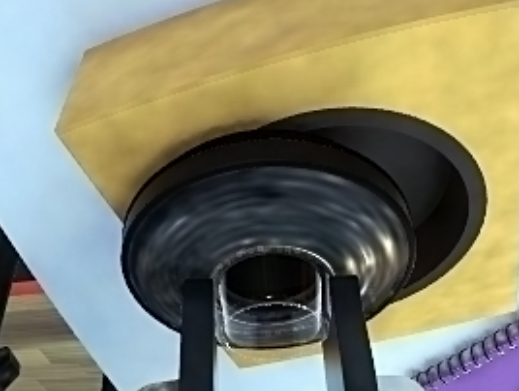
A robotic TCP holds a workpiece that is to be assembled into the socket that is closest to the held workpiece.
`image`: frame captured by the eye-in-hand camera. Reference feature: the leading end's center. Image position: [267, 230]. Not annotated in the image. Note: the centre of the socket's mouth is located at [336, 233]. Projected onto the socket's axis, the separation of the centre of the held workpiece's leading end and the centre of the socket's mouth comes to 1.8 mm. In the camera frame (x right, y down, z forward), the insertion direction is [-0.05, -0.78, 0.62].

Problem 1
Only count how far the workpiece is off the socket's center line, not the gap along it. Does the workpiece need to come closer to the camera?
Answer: No.
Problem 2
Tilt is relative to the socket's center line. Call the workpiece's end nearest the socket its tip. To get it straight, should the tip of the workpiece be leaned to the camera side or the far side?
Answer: Lean it 2° to the camera side.
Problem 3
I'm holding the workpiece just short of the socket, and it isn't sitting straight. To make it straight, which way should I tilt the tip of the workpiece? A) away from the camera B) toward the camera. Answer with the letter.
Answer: B
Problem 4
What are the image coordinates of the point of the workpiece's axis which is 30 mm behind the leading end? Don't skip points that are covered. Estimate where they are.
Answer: [272, 321]
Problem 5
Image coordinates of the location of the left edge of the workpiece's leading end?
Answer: [145, 244]
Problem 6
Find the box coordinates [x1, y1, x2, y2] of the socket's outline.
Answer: [198, 126, 469, 308]
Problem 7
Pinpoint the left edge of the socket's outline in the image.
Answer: [201, 248]
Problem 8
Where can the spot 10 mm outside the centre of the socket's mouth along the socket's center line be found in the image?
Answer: [340, 261]
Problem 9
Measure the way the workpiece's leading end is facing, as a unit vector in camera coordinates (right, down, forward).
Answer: [-0.05, -0.76, 0.64]
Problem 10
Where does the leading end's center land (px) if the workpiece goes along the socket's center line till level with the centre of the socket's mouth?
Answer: [266, 225]
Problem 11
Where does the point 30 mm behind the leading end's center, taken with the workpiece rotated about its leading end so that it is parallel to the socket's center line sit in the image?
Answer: [272, 323]
